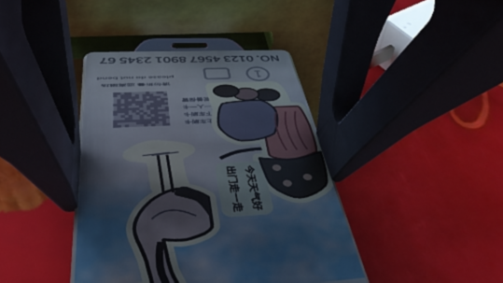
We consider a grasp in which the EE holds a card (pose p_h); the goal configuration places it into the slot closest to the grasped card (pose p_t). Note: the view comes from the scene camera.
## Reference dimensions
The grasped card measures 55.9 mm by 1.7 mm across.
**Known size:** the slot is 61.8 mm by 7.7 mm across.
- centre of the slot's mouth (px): (167, 45)
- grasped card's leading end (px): (188, 39)
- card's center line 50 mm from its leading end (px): (207, 166)
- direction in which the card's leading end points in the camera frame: [-0.20, -0.66, 0.72]
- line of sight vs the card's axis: 35°
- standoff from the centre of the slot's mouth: 1.1 mm
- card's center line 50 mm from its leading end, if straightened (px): (210, 175)
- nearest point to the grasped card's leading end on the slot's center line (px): (167, 47)
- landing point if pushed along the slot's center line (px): (188, 36)
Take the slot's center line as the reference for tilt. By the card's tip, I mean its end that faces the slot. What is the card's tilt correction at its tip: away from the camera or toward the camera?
The tip needs 4° toward the camera.
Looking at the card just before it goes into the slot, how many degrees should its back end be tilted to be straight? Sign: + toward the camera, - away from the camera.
-4°
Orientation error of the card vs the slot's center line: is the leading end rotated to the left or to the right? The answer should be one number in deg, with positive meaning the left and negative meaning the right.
-1
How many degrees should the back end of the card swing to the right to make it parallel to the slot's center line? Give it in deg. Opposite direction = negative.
1
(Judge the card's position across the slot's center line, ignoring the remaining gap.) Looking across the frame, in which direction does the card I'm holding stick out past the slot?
To the right.
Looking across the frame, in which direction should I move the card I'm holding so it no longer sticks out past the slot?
To the left.
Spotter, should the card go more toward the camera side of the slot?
No
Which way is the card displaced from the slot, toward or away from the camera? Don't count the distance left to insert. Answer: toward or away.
toward
